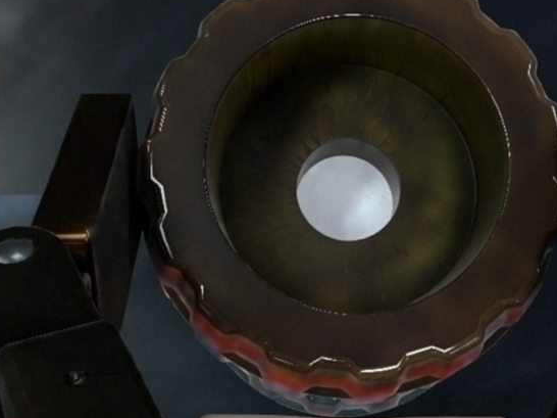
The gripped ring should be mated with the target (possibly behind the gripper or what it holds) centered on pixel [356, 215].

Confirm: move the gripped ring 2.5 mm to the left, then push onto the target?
Not yet. That move goes the wrong way. Move the gripped ring 2.5 mm to the right. Then slide it straight on.
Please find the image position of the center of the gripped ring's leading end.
(343, 204)
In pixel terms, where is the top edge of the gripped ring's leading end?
(341, 15)
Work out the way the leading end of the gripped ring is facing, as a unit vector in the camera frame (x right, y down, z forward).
[-0.01, 0.21, 0.98]
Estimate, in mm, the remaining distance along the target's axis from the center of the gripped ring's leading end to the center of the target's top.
Hard to tell when looking along the axis: probably 0 to 13 mm. A look from the side would settle it.
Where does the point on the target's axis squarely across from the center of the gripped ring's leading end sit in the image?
(359, 210)
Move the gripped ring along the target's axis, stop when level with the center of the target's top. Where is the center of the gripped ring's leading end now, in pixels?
(341, 210)
